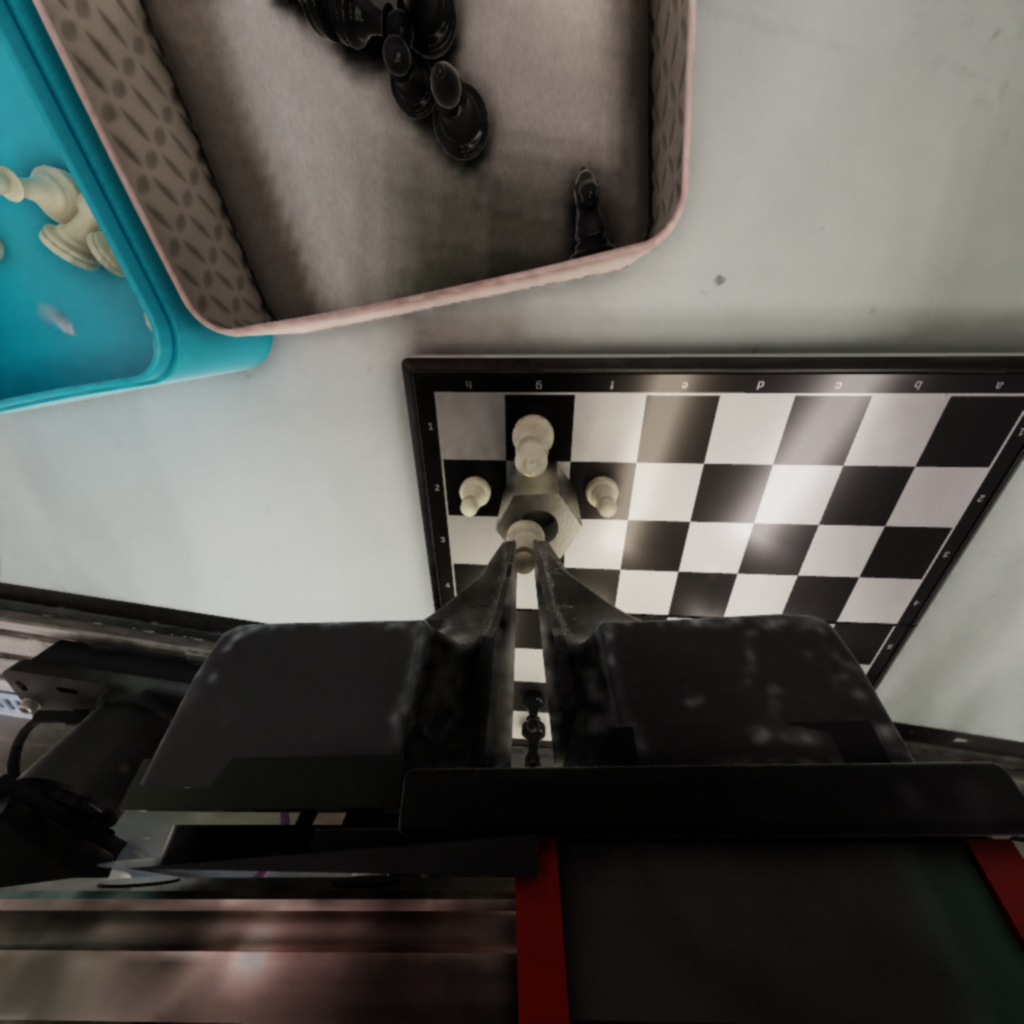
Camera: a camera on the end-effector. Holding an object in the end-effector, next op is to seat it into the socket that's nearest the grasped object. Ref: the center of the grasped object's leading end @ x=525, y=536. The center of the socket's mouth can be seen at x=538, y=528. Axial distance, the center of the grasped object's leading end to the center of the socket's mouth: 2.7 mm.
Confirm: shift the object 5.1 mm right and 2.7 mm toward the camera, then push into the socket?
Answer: Yes. It's already straight, so go ahead.
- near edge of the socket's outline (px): x=539, y=510
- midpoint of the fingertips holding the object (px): x=523, y=538
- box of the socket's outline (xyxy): [518, 510, 558, 544]
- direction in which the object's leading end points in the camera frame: [0.07, -0.44, 0.90]
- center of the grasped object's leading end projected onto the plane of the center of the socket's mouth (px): x=526, y=532
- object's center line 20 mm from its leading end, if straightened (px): x=523, y=563
